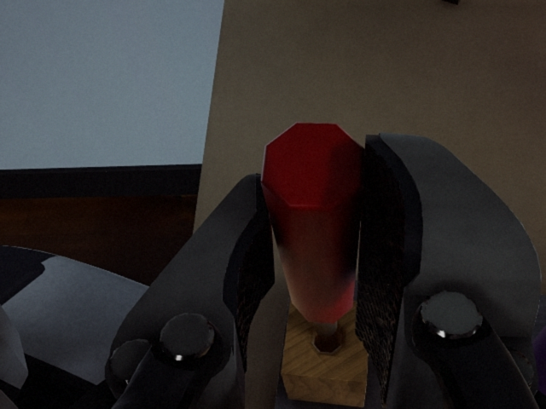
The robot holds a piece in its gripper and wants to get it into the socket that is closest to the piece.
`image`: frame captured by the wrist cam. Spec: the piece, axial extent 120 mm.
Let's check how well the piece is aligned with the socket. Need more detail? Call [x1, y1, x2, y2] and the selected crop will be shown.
[250, 260, 370, 380]
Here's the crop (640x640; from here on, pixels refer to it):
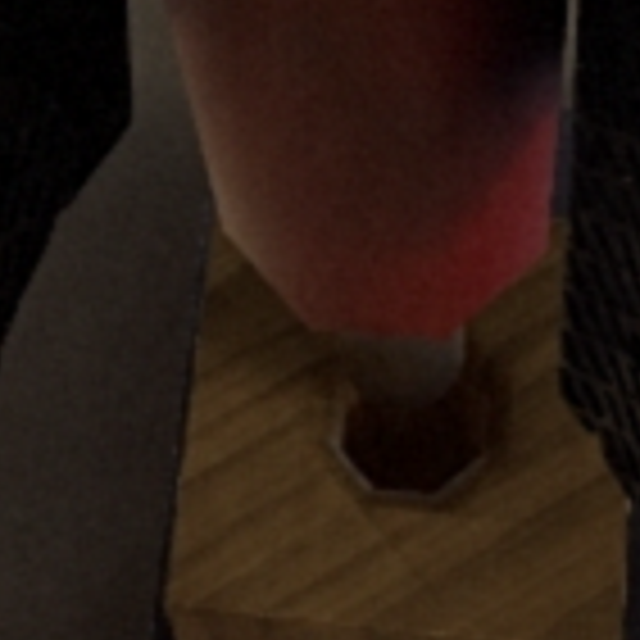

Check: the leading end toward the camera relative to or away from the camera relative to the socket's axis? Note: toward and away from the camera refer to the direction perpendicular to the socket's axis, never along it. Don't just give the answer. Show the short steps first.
Leading end at (401, 350), socket at (408, 409)
Gap along the axis ≈ 1.1 mm
Pushed straight in, it lands at (401, 355)
Its miss has a component of 54.0 px away from the camera
Scale that way ≈ 14.07 px/mm
Offset = 54.0 / 14.07 = 3.8 mm
So: away

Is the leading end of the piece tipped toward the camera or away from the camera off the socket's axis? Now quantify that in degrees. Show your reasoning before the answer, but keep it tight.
Leading end at (401, 350)
50 mm back along its center line: (383, 127)
If it were straight, that would be at (379, 12)
The difference has a component of 111.1 px toward the camera
At about 16.69 px/mm, that's 111.1 / 16.69 = 6.7 mm
Its back end leans asin(6.7 / 50) = 8° that way, so its leading end points away from the camera
So: away, 8°
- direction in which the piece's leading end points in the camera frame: [0.10, 0.43, 0.90]
